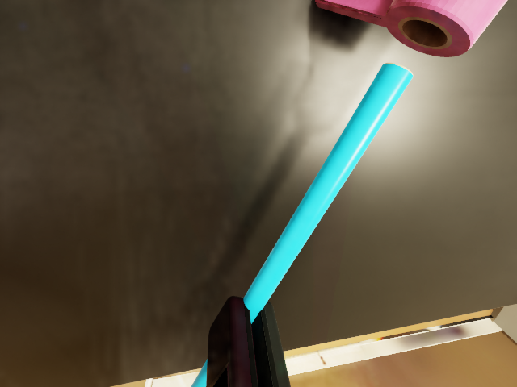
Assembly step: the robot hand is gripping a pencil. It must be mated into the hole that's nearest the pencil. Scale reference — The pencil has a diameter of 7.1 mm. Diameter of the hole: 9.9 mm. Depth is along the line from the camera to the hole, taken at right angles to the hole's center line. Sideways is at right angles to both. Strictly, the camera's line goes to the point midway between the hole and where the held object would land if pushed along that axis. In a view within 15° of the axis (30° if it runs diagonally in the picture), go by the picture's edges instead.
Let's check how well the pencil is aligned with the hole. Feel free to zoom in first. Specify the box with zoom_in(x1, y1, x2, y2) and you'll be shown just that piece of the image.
zoom_in(267, 0, 517, 250)
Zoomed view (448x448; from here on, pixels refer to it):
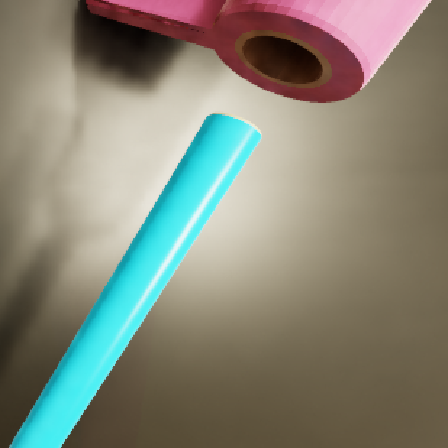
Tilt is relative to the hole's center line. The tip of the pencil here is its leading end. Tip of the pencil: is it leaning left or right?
Left.
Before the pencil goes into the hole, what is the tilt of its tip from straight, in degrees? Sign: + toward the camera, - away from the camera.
-2°
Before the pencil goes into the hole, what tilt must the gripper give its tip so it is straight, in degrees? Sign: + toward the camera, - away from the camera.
+2°
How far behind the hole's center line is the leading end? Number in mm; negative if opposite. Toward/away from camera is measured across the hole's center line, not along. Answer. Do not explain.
-2
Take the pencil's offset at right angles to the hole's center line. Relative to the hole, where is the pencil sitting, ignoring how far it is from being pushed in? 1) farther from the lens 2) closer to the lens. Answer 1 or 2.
2
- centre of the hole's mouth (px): (280, 60)
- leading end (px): (234, 125)
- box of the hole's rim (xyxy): [242, 35, 323, 83]
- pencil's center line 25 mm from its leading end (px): (127, 297)
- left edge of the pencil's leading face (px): (207, 114)
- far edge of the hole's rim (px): (269, 76)
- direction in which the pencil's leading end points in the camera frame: [0.43, -0.84, -0.32]
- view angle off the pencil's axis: 72 deg
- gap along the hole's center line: 9 mm
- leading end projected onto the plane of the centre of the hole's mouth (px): (283, 53)
